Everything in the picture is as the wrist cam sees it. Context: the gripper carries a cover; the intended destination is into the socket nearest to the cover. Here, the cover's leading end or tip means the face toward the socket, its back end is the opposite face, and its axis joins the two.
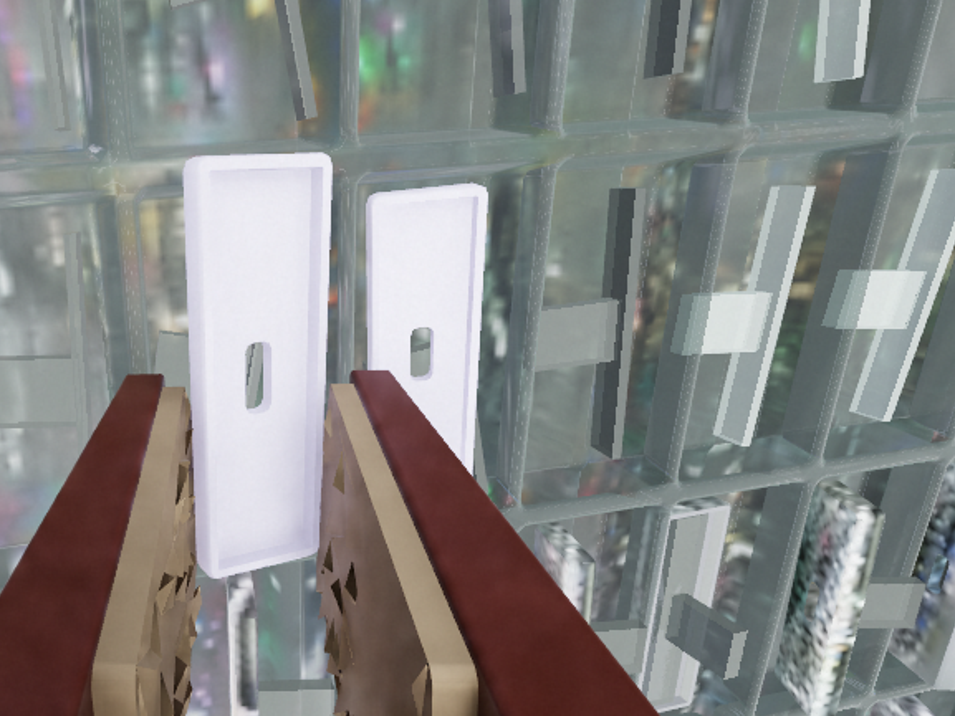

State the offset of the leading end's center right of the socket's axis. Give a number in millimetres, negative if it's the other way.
-3.5
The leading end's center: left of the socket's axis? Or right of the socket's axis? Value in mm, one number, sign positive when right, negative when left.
-3.5
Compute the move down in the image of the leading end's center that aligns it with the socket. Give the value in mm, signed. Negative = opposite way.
4.3
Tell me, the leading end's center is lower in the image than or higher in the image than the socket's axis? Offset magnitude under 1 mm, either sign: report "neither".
Higher
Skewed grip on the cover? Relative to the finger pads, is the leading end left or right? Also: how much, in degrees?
Left, 26°
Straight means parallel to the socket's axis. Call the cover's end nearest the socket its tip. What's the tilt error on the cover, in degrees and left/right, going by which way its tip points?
11° left
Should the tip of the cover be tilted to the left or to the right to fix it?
The tip should be tilted to the right.
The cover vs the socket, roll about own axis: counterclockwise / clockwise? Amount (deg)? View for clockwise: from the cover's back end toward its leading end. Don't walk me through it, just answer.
Clockwise, 1°
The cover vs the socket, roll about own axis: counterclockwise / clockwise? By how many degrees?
Clockwise, 1°
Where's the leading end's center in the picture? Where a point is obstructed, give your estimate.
(250, 374)
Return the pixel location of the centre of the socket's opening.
(246, 383)
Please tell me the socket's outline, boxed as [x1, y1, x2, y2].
[133, 173, 341, 566]
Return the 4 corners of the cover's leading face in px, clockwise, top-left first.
(180, 157), (313, 154), (304, 541), (194, 567)
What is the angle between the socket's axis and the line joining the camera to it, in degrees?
21°
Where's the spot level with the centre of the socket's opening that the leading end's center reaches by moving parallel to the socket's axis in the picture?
(215, 345)
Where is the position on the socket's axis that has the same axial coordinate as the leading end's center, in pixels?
(286, 417)
